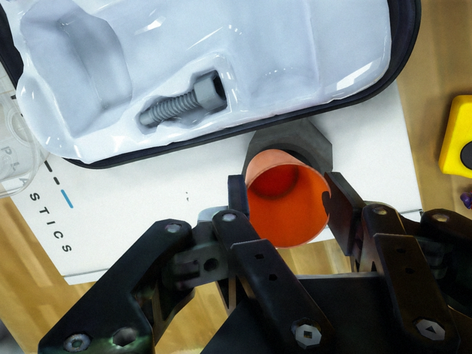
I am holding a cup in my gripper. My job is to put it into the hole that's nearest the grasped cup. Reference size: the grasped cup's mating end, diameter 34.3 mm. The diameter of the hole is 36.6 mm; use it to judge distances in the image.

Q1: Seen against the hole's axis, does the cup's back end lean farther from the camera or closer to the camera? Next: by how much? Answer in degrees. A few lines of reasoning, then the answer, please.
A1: Leading end at (272, 174)
50 mm back along its center line: (287, 205)
If it were straight, that would be at (257, 219)
The difference has a component of 19.4 px closer to the camera
At about 1.9 px/mm, that's 19.4 / 1.9 = 10.2 mm
Its back end leans asin(10.2 / 50) = 12° that way, so its leading end points farther from the camera
Answer: 12° closer
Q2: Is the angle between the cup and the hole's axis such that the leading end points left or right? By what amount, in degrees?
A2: 13° left
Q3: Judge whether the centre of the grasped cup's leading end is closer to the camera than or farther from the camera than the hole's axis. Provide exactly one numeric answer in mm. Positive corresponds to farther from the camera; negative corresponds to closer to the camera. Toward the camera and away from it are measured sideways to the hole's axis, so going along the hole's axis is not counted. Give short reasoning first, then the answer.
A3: Leading end at (272, 174), hole at (283, 177)
Gap along the axis ≈ 6.8 mm
Pushed straight in, it lands at (273, 169)
Its miss has a component of 5.4 px closer to the camera
Scale that way ≈ 1.52 px/mm
Offset = 5.4 / 1.52 = 3.6 mm
Answer: -3.6
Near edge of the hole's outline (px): (291, 150)
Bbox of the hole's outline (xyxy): [253, 149, 314, 204]
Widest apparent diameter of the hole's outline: 62 px
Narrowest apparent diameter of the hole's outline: 55 px
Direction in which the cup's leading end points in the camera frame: [-0.04, -0.29, 0.96]
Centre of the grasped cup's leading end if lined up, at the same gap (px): (282, 182)
